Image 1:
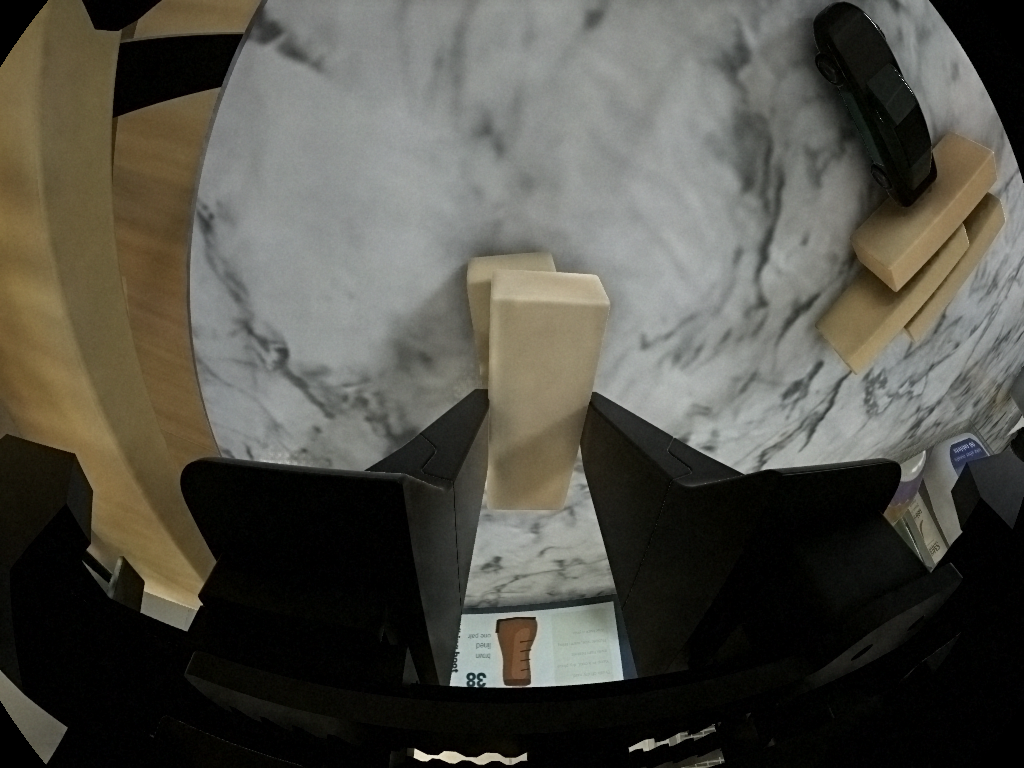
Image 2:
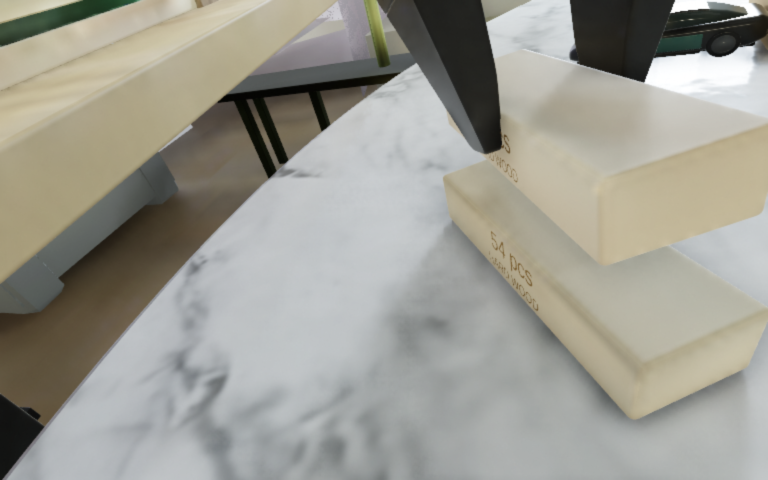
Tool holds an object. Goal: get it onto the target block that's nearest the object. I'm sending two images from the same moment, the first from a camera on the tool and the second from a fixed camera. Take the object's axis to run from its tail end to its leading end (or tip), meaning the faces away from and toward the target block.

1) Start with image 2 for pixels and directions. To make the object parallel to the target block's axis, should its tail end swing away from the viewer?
No
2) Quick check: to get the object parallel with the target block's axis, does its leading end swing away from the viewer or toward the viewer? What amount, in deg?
Away, 3°
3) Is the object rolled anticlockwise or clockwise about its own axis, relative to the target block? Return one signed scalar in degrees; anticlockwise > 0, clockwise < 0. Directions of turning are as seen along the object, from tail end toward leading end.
-7
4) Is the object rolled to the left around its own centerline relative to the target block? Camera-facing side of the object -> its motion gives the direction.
Yes
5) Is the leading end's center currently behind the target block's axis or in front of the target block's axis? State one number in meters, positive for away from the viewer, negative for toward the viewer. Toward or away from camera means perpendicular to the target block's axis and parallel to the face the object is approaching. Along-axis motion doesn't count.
0.0074
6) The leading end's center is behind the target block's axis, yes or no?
Yes
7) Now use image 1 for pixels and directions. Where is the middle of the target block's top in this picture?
(520, 382)
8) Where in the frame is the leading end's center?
(533, 393)
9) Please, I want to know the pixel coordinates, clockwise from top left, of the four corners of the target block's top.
(464, 281), (559, 273), (558, 451), (493, 456)
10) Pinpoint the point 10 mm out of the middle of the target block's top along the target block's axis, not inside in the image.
(522, 405)
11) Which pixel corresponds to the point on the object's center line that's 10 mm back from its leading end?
(535, 418)
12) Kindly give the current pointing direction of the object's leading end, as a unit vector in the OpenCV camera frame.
[-0.02, -0.63, 0.77]
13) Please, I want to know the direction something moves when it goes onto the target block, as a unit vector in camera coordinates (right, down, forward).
[-0.04, -0.68, 0.73]
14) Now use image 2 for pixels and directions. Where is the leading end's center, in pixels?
(552, 155)
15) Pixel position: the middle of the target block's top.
(558, 220)
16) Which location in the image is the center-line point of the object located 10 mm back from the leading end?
(550, 111)
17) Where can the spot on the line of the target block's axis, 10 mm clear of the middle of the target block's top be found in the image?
(558, 182)
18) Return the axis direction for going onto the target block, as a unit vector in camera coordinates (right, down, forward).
[0.24, 0.78, 0.58]
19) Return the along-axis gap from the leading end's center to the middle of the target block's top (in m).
0.0124 m
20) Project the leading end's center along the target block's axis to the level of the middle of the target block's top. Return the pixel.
(553, 202)
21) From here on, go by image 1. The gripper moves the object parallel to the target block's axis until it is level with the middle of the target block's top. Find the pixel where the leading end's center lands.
(530, 365)
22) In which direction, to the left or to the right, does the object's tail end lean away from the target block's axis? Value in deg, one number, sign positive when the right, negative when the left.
-1
